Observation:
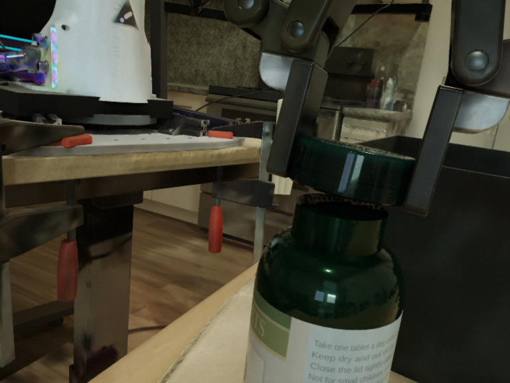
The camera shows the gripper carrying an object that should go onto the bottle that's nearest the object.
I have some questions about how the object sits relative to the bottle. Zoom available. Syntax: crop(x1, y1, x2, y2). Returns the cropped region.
crop(260, 90, 450, 280)
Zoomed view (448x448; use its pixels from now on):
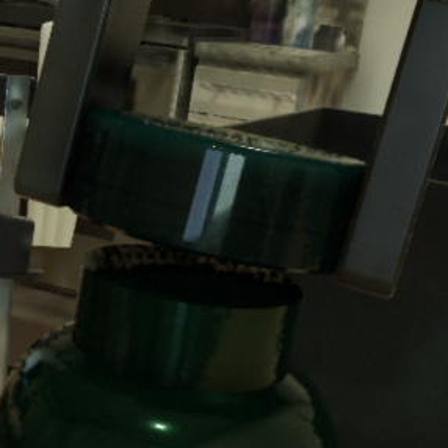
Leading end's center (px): (204, 234)
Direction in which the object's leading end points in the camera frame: [-0.19, 0.96, 0.18]

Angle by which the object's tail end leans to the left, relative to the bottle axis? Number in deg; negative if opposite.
-4
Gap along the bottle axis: 5.5 mm
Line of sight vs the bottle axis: 76°
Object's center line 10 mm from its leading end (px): (221, 164)
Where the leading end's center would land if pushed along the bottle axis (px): (198, 272)

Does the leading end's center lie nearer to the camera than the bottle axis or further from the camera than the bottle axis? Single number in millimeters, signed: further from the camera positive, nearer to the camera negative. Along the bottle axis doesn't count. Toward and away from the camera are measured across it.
+1.3
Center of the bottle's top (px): (190, 273)
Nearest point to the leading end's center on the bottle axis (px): (196, 235)

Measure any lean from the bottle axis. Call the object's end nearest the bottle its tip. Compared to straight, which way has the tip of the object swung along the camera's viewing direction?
Toward the camera

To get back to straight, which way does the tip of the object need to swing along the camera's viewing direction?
Away from the camera
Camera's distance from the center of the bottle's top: 14.5 cm
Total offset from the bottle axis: 1.7 mm
